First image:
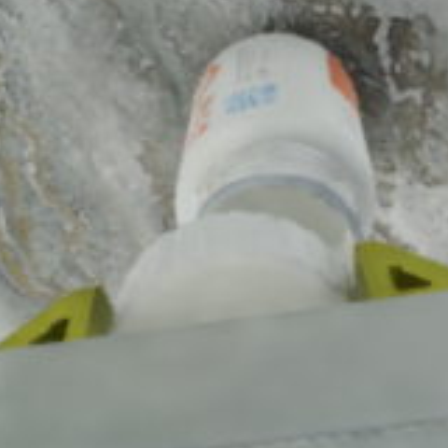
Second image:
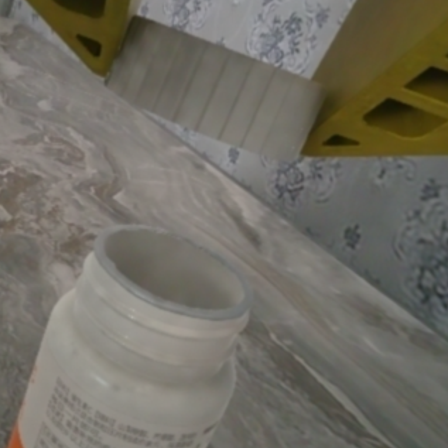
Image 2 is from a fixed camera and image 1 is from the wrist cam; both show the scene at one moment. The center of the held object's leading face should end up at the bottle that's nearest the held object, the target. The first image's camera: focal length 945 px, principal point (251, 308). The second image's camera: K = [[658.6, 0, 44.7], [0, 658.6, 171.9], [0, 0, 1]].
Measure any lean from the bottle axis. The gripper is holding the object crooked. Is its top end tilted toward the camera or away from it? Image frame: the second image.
away
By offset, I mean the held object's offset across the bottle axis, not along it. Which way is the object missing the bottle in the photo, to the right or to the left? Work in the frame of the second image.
It's missing it to the left.
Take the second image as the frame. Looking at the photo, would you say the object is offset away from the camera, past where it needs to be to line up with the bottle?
Yes
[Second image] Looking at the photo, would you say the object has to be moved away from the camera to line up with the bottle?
No
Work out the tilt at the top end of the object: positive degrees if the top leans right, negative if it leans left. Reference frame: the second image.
+3°
